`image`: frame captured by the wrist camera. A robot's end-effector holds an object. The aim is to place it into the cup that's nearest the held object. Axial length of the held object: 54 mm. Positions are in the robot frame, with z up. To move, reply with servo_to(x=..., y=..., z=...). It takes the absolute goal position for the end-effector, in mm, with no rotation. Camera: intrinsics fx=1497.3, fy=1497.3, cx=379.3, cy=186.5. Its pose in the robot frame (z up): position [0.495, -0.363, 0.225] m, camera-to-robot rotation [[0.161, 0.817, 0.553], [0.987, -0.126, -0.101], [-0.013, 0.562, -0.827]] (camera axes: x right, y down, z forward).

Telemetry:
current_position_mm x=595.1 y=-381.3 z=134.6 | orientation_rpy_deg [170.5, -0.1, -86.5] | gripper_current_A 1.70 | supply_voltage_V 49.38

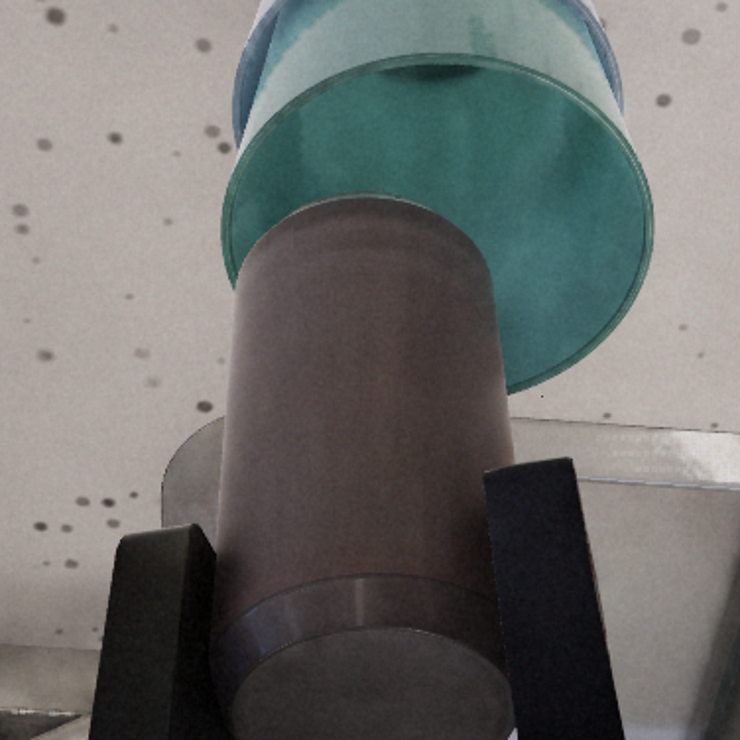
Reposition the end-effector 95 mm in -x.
servo_to(x=500.1, y=-381.3, z=134.6)

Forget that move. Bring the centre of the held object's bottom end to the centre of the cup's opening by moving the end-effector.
servo_to(x=594.4, y=-373.1, z=131.0)
